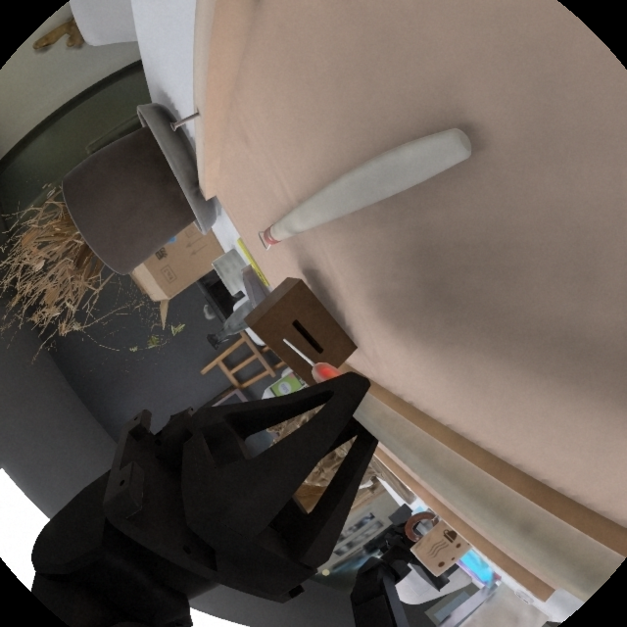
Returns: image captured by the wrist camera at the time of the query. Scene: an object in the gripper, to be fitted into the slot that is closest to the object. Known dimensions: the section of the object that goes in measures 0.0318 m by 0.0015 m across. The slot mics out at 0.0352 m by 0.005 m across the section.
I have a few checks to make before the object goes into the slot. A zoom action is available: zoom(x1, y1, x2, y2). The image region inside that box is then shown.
zoom(230, 300, 340, 410)
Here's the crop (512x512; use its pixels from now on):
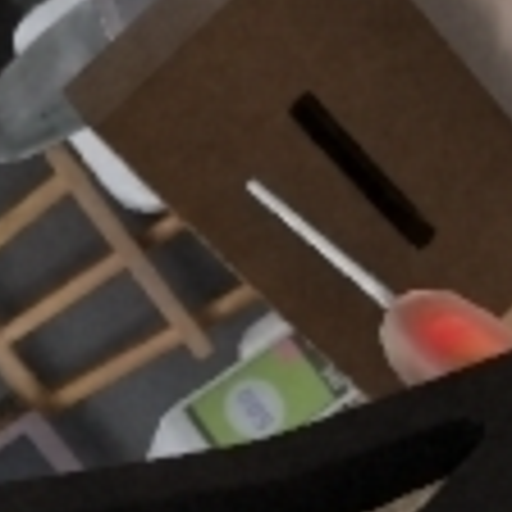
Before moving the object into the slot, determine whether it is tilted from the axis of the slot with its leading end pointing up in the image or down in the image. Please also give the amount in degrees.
0°
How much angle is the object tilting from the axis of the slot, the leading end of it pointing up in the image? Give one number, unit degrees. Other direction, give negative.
0
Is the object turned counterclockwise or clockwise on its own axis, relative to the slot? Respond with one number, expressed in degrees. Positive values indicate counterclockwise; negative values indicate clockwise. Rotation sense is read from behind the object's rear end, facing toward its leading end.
+6
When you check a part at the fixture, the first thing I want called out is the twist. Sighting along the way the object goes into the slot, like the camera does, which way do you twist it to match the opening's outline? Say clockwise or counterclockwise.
clockwise
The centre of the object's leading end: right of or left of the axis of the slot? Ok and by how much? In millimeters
left, 9 mm
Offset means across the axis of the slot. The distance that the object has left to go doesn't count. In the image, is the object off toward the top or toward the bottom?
Bottom
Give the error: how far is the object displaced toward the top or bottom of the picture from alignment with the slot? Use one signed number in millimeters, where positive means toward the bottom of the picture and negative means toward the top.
+9 mm
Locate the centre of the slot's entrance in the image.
(365,174)
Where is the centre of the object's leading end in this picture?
(313,234)
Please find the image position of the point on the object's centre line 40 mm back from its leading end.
(410,318)
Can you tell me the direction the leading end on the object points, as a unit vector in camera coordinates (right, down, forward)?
[-0.37, -0.16, 0.91]
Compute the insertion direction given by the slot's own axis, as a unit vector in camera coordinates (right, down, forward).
[-0.38, -0.16, 0.91]
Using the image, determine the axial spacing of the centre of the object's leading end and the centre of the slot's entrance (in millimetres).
1 mm
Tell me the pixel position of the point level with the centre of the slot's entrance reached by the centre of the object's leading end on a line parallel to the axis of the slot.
(311,232)
